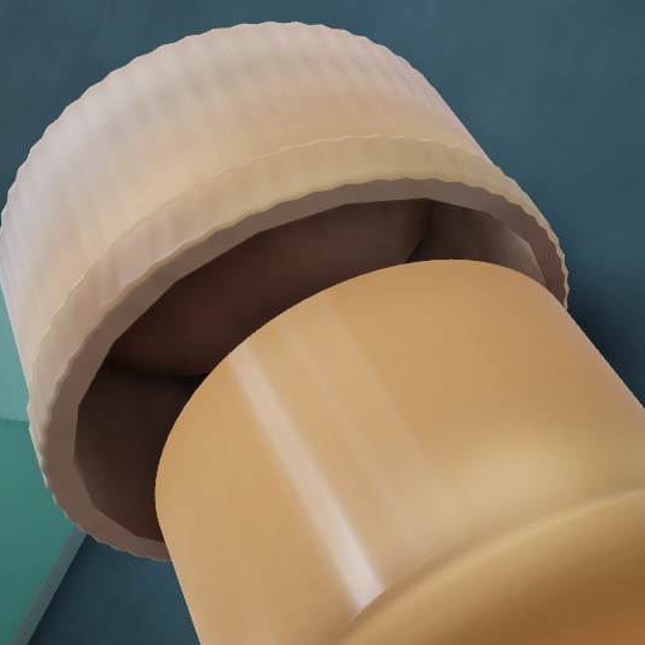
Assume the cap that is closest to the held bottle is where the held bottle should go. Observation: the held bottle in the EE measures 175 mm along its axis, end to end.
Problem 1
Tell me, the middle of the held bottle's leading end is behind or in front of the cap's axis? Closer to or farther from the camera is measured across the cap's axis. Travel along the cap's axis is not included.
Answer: behind
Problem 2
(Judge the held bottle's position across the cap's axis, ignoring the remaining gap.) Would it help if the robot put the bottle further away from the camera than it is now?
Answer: No
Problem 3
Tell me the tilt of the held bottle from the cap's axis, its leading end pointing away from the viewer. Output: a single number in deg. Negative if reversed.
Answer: 5.7
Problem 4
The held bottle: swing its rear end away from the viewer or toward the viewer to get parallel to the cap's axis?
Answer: away
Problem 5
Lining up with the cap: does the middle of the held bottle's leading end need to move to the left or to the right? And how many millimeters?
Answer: left, 1.8 mm
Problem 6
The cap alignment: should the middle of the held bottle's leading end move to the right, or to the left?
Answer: left
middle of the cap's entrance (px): x=329, y=391
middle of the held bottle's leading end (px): x=383, y=442
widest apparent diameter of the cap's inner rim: 508 px
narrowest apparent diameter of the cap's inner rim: 296 px
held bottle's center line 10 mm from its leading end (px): x=438, y=541
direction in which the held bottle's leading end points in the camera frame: [-0.45, -0.60, 0.66]
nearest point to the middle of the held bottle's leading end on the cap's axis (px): x=350, y=432
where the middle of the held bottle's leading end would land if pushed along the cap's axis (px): x=362, y=402
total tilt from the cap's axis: 5.8 degrees
